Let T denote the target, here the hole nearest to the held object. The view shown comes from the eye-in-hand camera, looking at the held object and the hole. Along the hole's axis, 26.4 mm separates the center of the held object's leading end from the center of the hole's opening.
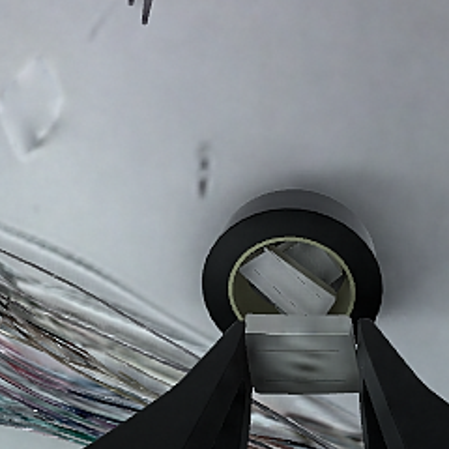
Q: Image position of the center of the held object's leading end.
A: (304,344)
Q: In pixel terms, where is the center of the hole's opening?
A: (291,295)
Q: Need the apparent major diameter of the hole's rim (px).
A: 119
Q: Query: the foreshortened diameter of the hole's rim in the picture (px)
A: 101
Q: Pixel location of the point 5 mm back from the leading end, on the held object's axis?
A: (304,357)
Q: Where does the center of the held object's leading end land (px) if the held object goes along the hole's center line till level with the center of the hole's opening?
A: (307,295)
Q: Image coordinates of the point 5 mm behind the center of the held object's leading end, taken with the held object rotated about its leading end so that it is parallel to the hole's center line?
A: (304,356)
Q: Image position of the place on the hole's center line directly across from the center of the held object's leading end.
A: (285,345)
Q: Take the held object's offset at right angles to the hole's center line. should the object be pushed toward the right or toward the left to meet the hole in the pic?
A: toward the left
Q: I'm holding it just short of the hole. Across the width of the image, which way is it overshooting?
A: To the right.
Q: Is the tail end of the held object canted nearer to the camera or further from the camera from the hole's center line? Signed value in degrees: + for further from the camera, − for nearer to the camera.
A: 2.0
